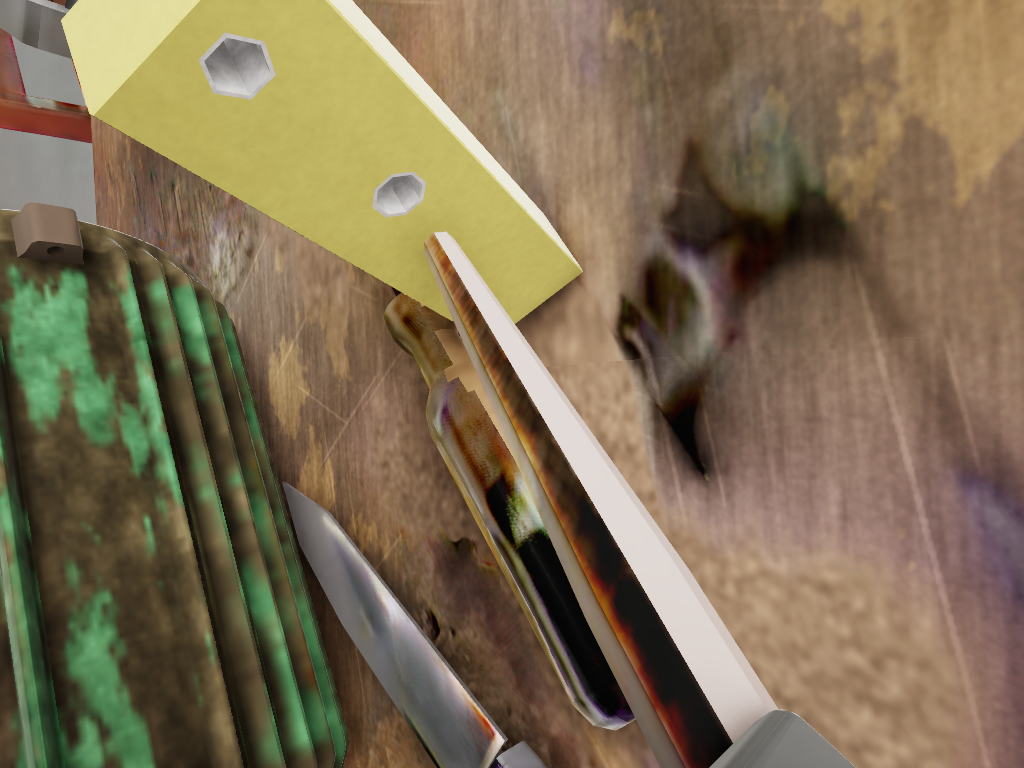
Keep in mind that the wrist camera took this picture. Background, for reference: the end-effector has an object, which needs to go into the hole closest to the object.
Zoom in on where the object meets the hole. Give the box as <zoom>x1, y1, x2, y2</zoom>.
<zoom>200, 110, 570, 480</zoom>
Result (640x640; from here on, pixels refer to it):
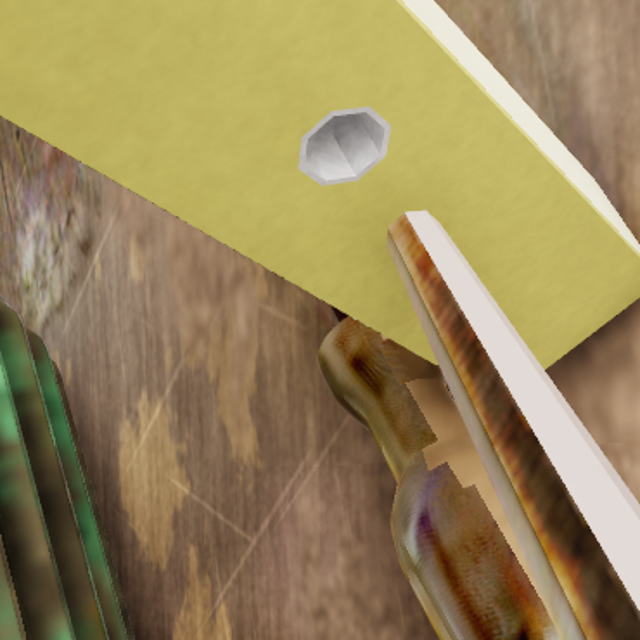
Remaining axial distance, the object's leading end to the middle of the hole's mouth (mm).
17.2 mm
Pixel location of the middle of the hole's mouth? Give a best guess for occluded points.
(345, 147)
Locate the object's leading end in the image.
(413, 234)
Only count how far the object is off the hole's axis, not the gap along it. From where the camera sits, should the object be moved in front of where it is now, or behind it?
behind
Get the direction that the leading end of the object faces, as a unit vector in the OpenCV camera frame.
[-0.39, -0.69, 0.61]
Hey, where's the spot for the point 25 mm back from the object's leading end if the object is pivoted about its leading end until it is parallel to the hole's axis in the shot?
(521, 422)
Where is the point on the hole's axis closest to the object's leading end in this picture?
(407, 257)
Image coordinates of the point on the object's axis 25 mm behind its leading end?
(502, 391)
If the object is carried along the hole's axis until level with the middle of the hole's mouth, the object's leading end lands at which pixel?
(348, 123)
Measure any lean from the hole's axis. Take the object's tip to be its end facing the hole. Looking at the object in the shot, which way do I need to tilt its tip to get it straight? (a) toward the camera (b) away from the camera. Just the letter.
a
